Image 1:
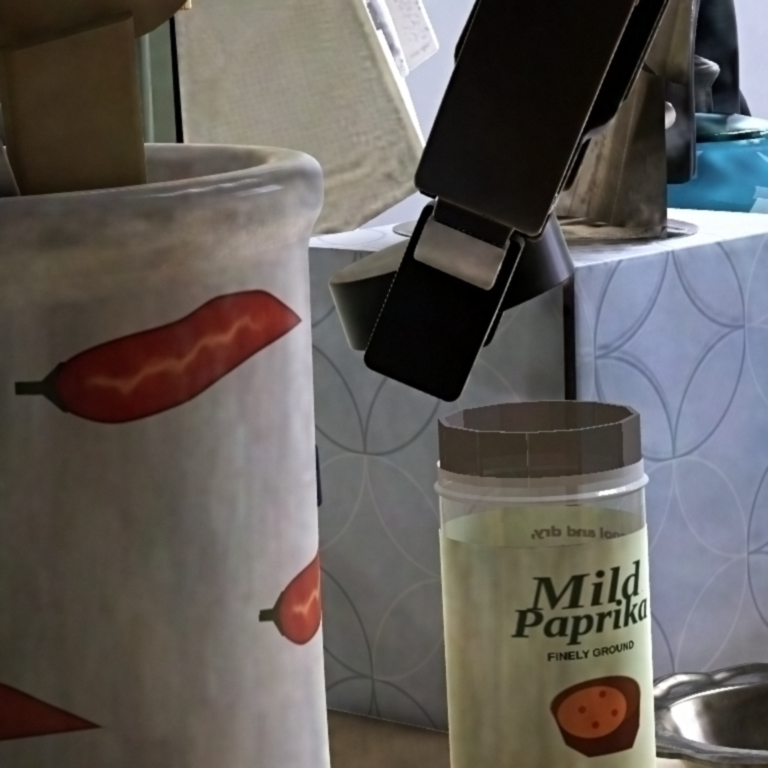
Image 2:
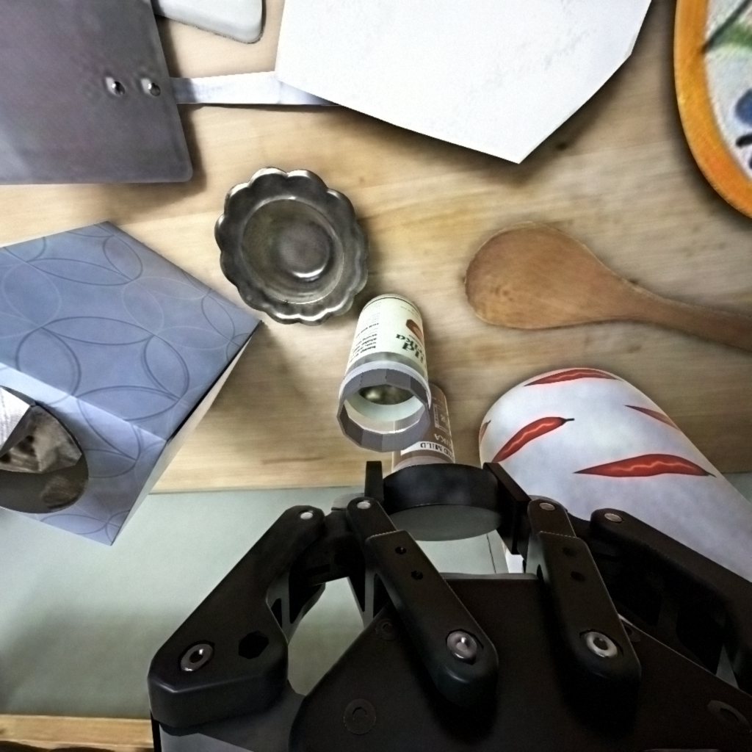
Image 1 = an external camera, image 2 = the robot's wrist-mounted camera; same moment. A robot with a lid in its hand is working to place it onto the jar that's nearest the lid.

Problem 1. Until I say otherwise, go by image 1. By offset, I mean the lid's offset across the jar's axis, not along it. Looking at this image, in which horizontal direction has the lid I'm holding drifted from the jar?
To the left.

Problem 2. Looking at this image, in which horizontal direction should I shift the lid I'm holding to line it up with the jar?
To the right.

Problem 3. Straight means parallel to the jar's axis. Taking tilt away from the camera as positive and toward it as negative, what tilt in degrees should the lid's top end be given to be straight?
+1.8°

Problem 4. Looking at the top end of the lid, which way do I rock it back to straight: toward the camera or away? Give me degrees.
Away from the camera, 1.8°

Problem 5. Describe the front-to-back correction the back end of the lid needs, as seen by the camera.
Leaning away from the camera

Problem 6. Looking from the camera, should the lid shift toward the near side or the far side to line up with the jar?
Far side

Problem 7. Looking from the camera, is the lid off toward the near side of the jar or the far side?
Near side

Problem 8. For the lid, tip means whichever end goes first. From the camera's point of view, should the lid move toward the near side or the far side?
Toward the far side.

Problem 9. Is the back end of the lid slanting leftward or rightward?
It slants leftward.

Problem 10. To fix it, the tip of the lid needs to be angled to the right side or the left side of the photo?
It needs to be angled to the left side.

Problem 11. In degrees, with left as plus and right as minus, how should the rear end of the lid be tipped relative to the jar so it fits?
-16.7°
